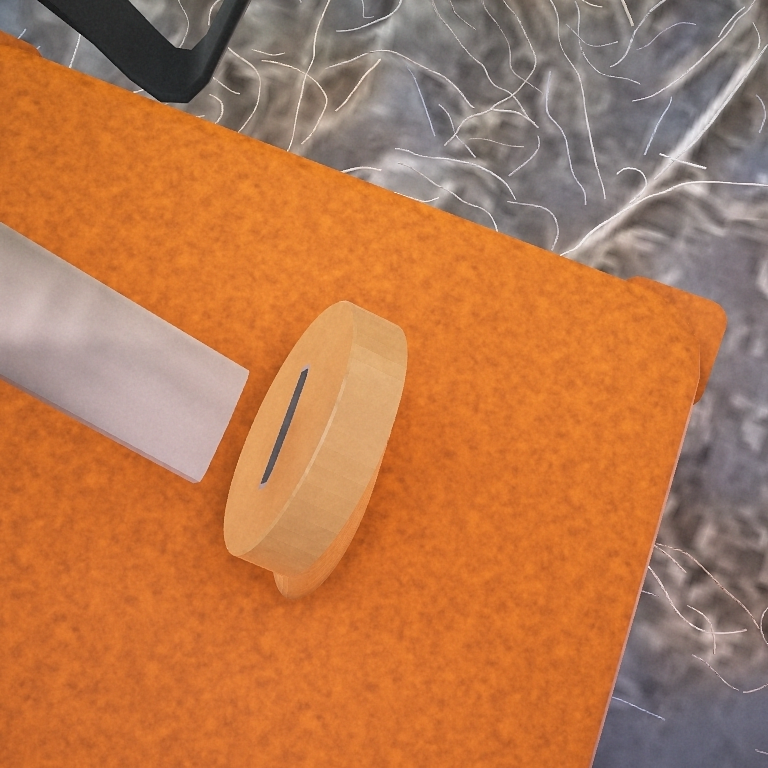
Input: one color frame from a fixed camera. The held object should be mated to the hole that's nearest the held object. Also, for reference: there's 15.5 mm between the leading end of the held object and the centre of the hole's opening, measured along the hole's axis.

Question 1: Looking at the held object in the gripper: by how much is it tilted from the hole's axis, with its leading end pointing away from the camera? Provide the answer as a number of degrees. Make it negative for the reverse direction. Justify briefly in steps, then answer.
If it were straight, the held object would be seen about 78° from end-on
It's seen about 71° from end-on
Its tail end leans 78 - 71 = 7° closer to the camera, so its leading end points farther from the camera
So: 7
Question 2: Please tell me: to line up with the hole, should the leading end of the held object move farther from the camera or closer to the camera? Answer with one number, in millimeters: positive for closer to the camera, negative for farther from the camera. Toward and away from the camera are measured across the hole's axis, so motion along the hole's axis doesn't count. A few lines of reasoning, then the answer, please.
Leading end at (223, 426), hole at (285, 425)
Gap along the axis ≈ 15.5 mm
Pushed straight in, it lands at (284, 453)
Its miss has a component of 11.0 px closer to the camera
Scale that way ≈ 1.1 px/mm
Offset = 11.0 / 1.1 = 10.0 mm
So: -10.0
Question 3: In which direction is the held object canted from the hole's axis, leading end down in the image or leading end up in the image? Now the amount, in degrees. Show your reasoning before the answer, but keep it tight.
Leading end at (223, 426)
50 mm back along its center line: (27, 311)
If it were straight, that would be at (12, 332)
The difference has a component of 24.5 px up in the image
At about 4.76 px/mm, that's 24.5 / 4.76 = 5.1 mm
Its tail end leans asin(5.1 / 50) = 6° that way, so its leading end points down in the image
So: Down, 6°
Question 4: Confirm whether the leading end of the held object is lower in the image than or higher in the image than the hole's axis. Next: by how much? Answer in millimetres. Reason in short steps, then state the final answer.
Leading end at (223, 426), hole at (285, 425)
Gap along the axis ≈ 15.5 mm
Pushed straight in, it lands at (284, 453)
Its miss has a component of 26.7 px down in the image
Scale that way ≈ 4.34 px/mm
Offset = 26.7 / 4.34 = 6.2 mm
So: Lower, 6.2 mm
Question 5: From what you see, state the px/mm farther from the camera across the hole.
1.1
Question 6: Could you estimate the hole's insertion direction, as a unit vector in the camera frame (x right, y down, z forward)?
[0.86, 0.41, 0.30]
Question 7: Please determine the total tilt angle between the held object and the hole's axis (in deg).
9°
